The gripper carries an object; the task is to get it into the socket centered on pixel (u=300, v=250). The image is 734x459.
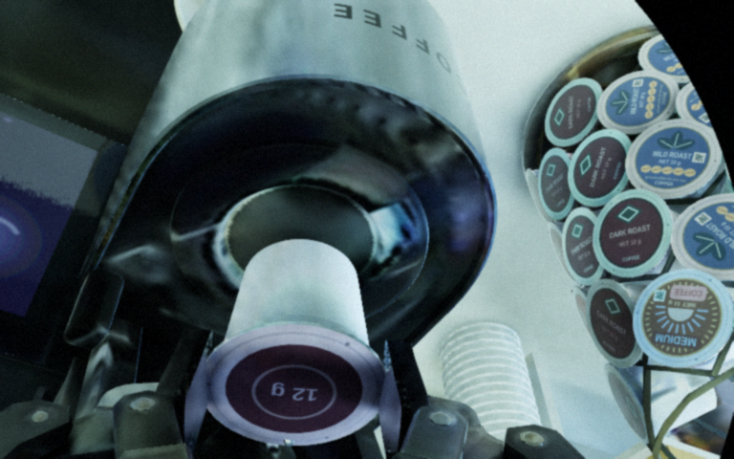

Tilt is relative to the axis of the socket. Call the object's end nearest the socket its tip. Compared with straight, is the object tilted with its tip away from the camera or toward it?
It's tilted with its tip away from the camera.
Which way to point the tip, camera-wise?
Toward the camera.
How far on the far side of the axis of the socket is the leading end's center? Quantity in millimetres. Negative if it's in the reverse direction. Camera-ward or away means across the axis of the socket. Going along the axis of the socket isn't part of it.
4
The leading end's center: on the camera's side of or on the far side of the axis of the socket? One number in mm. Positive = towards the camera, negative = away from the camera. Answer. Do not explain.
-4
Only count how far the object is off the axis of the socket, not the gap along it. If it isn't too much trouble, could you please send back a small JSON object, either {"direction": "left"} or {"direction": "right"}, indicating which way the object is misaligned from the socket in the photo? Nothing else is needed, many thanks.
{"direction": "right"}
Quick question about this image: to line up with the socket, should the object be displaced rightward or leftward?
It should be displaced leftward.
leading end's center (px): x=301, y=282
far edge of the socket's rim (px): x=297, y=305
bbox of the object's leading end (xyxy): [243, 237, 357, 322]
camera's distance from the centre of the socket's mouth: 22.4 cm
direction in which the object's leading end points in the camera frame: [-0.04, -0.61, 0.79]
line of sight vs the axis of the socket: 44°
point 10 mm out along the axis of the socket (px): x=299, y=272
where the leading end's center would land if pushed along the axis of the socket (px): x=302, y=260
